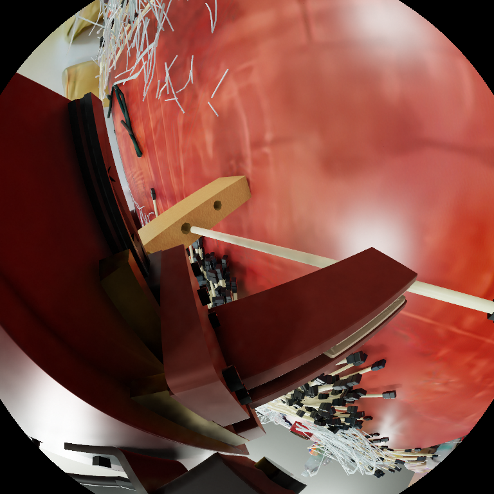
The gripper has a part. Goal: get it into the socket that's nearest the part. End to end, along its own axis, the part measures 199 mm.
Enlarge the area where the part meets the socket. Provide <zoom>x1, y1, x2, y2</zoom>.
<zoom>160, 160, 260, 260</zoom>
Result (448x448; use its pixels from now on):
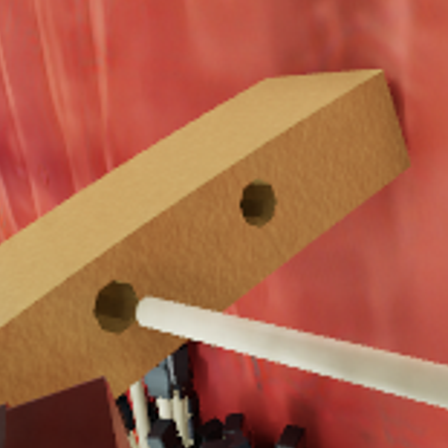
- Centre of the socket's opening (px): (116, 307)
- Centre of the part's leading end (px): (148, 311)
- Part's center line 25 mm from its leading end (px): (246, 336)
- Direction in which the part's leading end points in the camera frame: [-0.75, -0.20, 0.63]
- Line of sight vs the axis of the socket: 33°
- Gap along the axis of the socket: 0.0074 m
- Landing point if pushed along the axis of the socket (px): (124, 306)
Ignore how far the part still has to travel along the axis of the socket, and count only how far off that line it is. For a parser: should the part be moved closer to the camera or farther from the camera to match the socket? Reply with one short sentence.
It should be moved closer to the camera.
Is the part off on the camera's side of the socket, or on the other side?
the other side
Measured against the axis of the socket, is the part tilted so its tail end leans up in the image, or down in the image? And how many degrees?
1° down
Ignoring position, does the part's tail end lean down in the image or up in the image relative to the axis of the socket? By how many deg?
1° down
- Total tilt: 1°
